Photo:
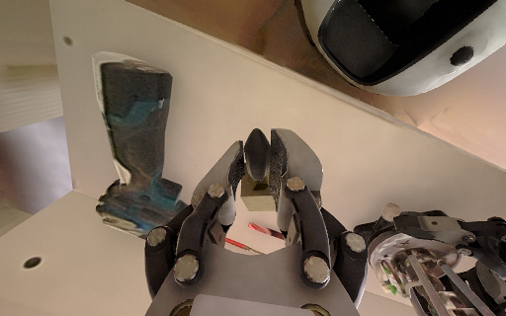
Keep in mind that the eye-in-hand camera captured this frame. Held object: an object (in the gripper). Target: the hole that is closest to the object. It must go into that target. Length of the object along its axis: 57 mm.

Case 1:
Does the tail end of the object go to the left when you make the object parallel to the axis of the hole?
yes

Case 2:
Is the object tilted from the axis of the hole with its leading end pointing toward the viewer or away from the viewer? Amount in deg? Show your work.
Leading end at (258, 179)
50 mm back along its center line: (256, 137)
If it were straight, that would be at (249, 147)
The difference has a component of 8.3 px away from the viewer
At about 1.2 px/mm, that's 8.3 / 1.2 = 6.9 mm
Its tail end leans asin(6.9 / 50) = 8° that way, so its leading end points toward the viewer
Answer: toward, 8°

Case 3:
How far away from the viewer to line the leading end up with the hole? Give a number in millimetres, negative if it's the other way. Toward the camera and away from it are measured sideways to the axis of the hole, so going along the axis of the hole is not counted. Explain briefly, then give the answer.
Leading end at (258, 179), hole at (258, 180)
Gap along the axis ≈ 2.7 mm
Pushed straight in, it lands at (258, 180)
Its miss has a component of 0.5 px toward the viewer
Scale that way ≈ 1.02 px/mm
Offset = 0.5 / 1.02 = 0.5 mm
Answer: 0.5

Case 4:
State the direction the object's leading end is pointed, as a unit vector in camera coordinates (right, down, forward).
[0.04, 0.65, 0.76]

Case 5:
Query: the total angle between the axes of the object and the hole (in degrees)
11°
